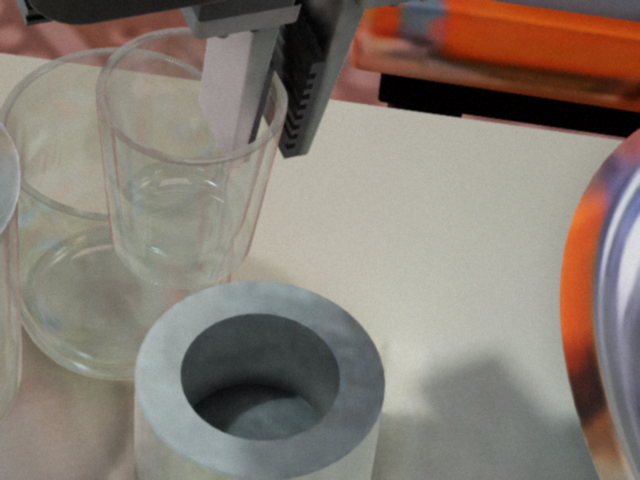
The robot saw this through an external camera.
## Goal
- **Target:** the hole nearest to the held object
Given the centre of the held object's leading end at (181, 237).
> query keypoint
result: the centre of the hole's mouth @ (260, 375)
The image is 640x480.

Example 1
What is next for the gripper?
Shift the held object 24 mm right and 16 mm to the near side. Then push it straight in.

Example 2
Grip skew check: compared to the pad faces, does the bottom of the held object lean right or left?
Right

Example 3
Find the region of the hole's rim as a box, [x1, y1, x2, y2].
[180, 313, 339, 440]

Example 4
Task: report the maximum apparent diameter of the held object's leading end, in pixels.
139

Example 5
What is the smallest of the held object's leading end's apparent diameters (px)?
105

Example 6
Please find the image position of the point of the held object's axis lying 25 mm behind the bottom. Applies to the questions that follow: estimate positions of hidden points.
(185, 175)

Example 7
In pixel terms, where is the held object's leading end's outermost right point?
(250, 242)

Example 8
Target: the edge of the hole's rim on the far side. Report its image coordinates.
(262, 313)

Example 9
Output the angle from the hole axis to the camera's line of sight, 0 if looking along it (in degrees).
38

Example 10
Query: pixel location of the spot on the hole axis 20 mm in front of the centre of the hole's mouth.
(264, 331)

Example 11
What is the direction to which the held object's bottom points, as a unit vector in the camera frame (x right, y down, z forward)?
[-0.10, 0.65, 0.75]

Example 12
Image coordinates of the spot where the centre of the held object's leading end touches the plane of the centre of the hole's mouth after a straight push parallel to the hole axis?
(178, 327)
